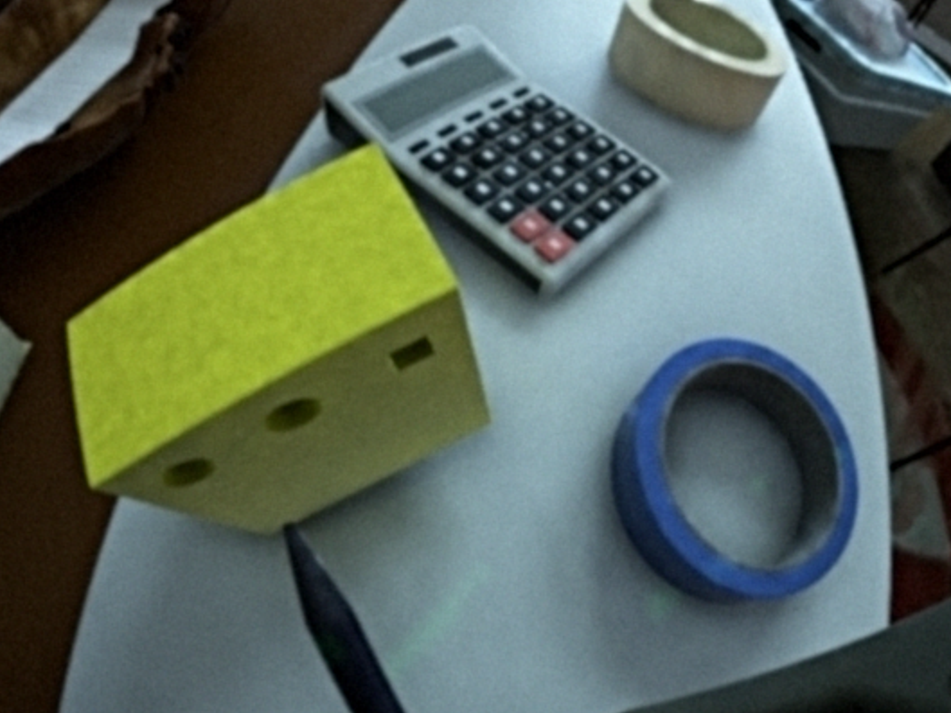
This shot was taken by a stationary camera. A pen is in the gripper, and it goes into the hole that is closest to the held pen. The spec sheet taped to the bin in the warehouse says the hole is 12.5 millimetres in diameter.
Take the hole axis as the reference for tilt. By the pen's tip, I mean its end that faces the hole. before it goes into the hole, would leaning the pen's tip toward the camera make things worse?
yes
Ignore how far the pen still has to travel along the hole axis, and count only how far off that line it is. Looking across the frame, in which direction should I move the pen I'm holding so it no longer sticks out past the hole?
To the right.
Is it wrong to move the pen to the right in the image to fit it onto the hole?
No
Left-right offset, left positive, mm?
9 mm
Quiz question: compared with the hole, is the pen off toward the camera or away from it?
Away from it
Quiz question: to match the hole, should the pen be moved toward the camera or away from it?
Toward it
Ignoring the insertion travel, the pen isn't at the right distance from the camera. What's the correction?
Bring it closer to the camera.
